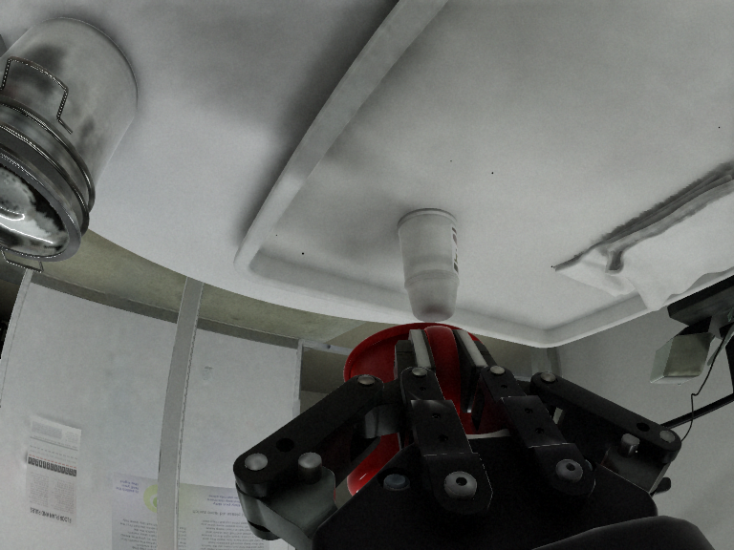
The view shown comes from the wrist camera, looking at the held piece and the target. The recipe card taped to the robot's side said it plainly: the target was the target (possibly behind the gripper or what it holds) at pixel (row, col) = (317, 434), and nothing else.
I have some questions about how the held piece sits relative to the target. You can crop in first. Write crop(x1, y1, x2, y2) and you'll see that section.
crop(260, 180, 520, 440)
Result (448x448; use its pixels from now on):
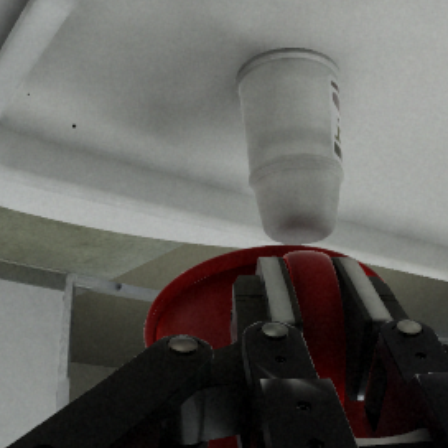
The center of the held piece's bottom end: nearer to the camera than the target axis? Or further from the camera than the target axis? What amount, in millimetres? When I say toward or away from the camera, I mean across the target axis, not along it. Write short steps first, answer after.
Leading end at (271, 330), target at (300, 236)
Gap along the axis ≈ 35.2 mm
Pushed straight on, it lands at (268, 239)
Its miss has a component of 1.2 px further from the camera
Scale that way ≈ 0.88 px/mm
Offset = 1.2 / 0.88 = 1.4 mm
Final answer: further, 1.4 mm
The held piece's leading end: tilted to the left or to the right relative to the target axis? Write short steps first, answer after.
Leading end at (271, 330)
10 mm back along its center line: (273, 352)
If it were straight, that would be at (271, 357)
The difference has a component of 2.0 px to the right
At about 2.8 px/mm, that's 2.0 / 2.8 = 0.7 mm
Its rear end leans asin(0.7 / 10) = 4° that way, so its leading end points to the left
Final answer: left
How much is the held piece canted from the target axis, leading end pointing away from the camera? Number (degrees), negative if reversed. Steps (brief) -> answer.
If it were straight, the held piece would be seen about 79° from end-on
It's seen about 52° from end-on
Its rear end leans 79 - 52 = 27° nearer to the camera, so its leading end points further from the camera
Final answer: 27
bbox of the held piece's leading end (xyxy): [145, 241, 393, 396]
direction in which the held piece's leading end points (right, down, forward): [0.02, -0.60, 0.80]
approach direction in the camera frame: [0.02, -0.90, 0.45]
